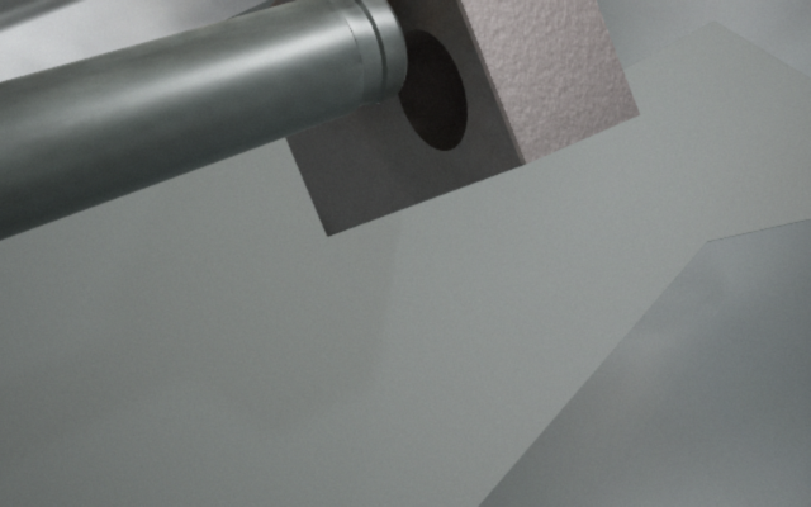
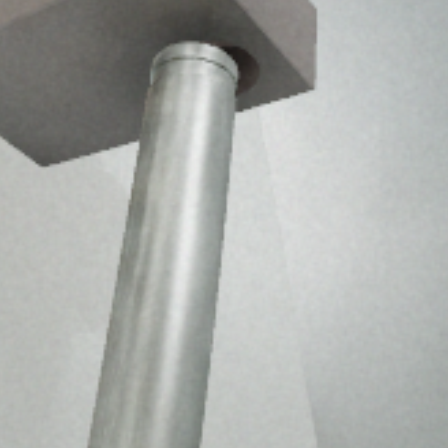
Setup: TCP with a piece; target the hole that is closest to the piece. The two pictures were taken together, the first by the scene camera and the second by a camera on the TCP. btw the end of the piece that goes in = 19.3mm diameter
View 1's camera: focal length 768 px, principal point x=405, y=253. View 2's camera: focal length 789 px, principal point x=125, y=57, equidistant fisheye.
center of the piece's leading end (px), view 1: x=376, y=41
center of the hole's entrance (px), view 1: x=428, y=91
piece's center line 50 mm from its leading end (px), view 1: x=78, y=136
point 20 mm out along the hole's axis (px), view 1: x=330, y=126
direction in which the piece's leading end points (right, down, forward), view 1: [0.81, -0.38, 0.44]
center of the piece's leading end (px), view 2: x=195, y=67
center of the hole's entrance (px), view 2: x=214, y=70
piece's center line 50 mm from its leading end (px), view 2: x=169, y=275
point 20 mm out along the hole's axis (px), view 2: x=205, y=140
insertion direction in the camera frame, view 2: [0.17, -0.78, 0.61]
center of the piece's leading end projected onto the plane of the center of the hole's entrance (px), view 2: x=199, y=41
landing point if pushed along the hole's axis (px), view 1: x=412, y=30
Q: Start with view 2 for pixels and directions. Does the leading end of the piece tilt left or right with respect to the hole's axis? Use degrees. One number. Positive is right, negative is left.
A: -1
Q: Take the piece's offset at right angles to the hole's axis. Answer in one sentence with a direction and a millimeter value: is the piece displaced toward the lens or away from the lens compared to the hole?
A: It is displaced 10 mm toward the lens.
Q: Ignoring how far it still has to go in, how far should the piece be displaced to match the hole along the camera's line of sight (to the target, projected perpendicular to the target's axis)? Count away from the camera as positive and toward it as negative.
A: +10 mm
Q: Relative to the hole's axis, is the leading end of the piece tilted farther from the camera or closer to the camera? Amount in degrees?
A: 0 degrees
